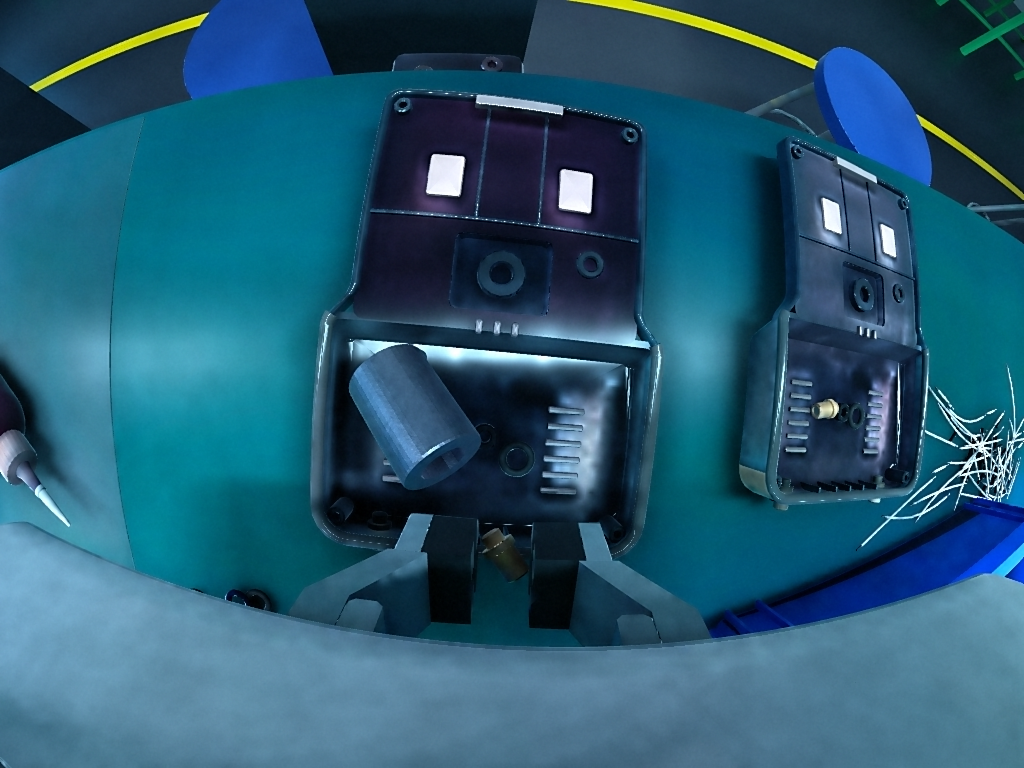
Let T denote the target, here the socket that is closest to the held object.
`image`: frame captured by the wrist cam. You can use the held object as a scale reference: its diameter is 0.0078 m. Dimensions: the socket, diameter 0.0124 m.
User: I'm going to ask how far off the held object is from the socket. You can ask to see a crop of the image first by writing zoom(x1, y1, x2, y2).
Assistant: zoom(360, 380, 580, 600)
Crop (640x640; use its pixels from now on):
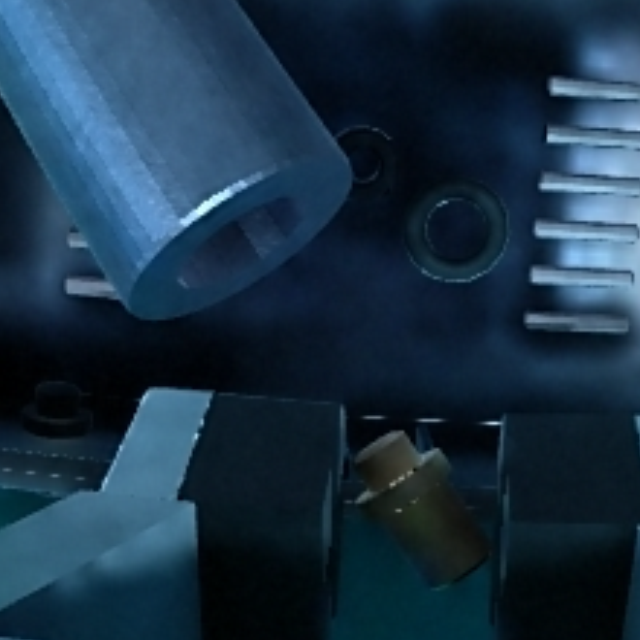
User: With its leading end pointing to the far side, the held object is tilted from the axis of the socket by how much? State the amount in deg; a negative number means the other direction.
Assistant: -14
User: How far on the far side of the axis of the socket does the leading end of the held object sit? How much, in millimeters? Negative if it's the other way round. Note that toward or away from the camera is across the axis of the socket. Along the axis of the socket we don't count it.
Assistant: -1.7
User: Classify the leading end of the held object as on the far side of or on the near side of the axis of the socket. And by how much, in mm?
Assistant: Near side, 1.7 mm
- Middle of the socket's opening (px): (243, 243)
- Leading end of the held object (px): (374, 443)
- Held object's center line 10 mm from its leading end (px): (447, 549)
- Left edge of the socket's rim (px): (179, 284)
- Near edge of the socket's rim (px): (229, 221)
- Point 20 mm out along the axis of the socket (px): (381, 445)
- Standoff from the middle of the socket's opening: 19.8 mm
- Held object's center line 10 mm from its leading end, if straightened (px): (450, 550)
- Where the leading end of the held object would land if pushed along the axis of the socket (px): (235, 240)
